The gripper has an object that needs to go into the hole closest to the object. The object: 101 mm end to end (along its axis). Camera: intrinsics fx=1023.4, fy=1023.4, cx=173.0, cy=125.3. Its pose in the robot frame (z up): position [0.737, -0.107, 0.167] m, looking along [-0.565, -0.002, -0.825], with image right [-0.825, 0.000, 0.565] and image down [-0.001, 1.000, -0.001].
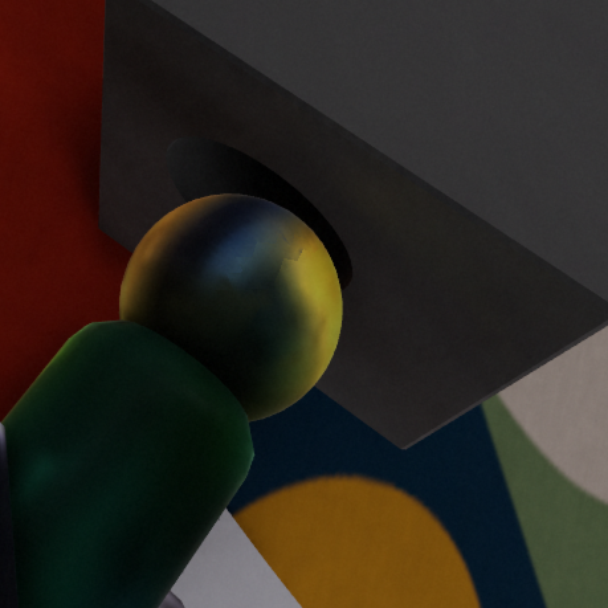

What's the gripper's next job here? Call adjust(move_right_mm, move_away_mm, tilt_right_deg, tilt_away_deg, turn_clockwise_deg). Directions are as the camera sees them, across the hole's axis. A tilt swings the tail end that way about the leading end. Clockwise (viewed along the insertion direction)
adjust(-4.1, 18.5, 0, -1, 0)
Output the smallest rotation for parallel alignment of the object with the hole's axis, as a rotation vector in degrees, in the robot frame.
[0, 0, 0]
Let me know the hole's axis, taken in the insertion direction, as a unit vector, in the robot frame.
[-0.71, -0.70, 0.00]
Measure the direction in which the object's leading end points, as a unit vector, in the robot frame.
[-0.71, -0.70, 0.01]
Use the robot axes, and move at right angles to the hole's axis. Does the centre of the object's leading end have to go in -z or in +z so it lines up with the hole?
-z
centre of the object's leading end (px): x=292, y=223
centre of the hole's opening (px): x=255, y=217
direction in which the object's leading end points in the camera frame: [0.59, -0.70, 0.39]
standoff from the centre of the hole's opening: 5.5 mm
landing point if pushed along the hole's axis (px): x=316, y=189
